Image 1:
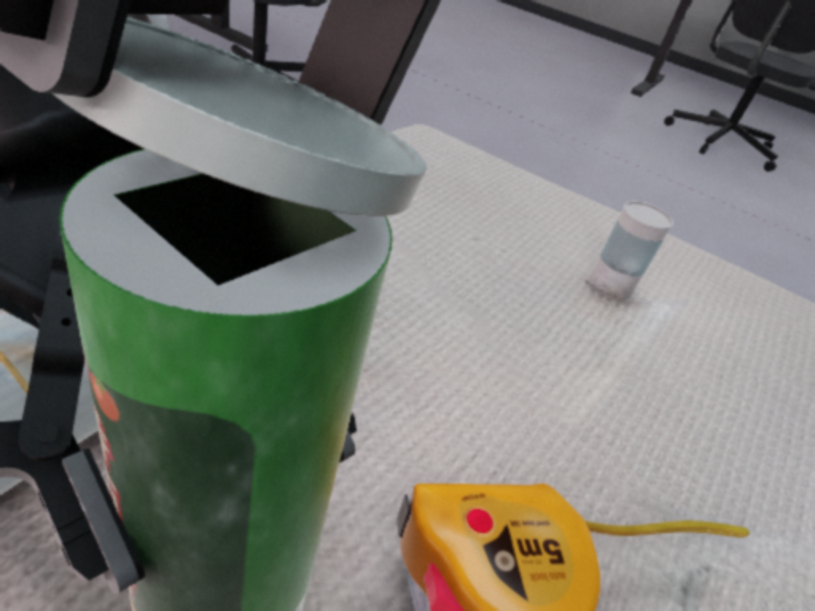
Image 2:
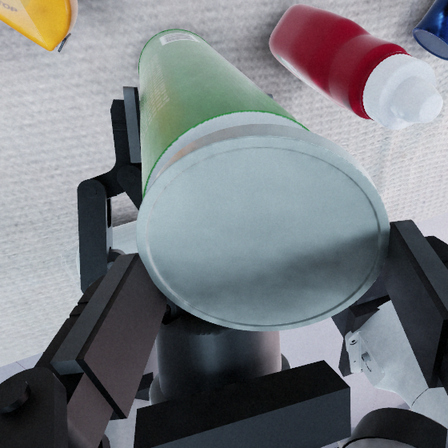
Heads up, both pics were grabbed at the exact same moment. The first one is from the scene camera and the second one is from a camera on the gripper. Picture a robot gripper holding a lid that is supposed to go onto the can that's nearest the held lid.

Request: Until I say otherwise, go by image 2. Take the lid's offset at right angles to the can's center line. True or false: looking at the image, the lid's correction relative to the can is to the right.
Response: False

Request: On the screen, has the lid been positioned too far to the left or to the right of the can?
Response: It has been positioned too far to the right.

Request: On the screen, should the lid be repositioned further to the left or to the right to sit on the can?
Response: It should be repositioned further to the left.

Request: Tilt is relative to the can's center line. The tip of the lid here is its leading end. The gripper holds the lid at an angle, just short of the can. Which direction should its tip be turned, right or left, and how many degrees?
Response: Left, 17 degrees

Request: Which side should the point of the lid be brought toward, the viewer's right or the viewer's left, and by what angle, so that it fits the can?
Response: The viewer's left, 17°

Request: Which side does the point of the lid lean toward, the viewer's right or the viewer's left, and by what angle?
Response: The viewer's right, 17°

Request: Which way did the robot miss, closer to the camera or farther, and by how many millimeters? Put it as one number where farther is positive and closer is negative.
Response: -1.0 mm

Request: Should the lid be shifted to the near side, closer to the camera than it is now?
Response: No

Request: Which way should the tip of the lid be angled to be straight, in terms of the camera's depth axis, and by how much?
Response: Toward the camera, 7°

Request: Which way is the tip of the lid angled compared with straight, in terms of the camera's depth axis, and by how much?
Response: Away from the camera, 7°

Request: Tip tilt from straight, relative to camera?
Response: 7° away from the camera.
